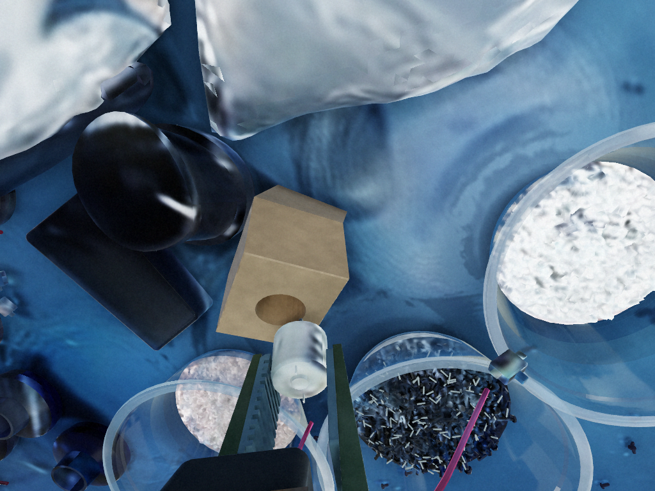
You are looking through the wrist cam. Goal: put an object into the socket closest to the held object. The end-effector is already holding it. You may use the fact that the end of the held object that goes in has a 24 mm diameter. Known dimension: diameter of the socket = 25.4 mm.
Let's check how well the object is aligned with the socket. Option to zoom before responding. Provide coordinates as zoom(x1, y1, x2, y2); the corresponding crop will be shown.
zoom(160, 231, 420, 491)
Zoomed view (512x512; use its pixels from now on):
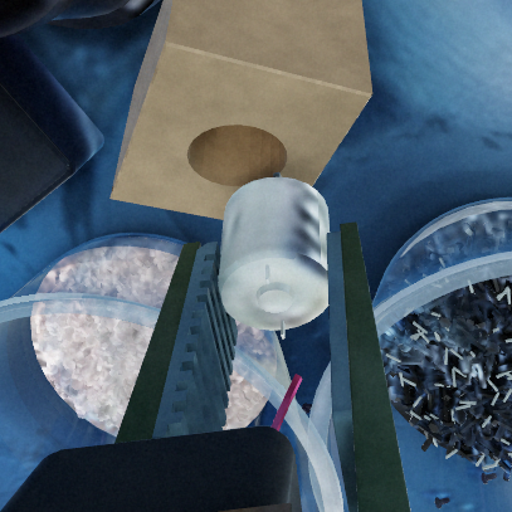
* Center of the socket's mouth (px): (237,157)
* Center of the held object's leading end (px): (277,174)
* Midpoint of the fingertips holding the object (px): (278,282)
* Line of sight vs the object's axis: 42 degrees
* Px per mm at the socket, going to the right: 4.0
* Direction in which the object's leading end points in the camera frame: [-0.05, -0.51, 0.86]
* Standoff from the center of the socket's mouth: 6.7 mm
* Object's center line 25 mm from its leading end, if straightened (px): (275,267)
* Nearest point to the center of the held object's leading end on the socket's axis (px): (236,178)
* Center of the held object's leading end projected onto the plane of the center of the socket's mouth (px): (277,152)
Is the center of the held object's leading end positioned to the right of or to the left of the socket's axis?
Right
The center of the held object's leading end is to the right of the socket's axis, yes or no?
Yes
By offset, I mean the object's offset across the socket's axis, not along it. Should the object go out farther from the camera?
Yes
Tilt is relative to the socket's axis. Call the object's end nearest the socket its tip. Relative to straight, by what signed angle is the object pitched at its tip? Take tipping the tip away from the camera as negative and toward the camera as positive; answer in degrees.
-12°
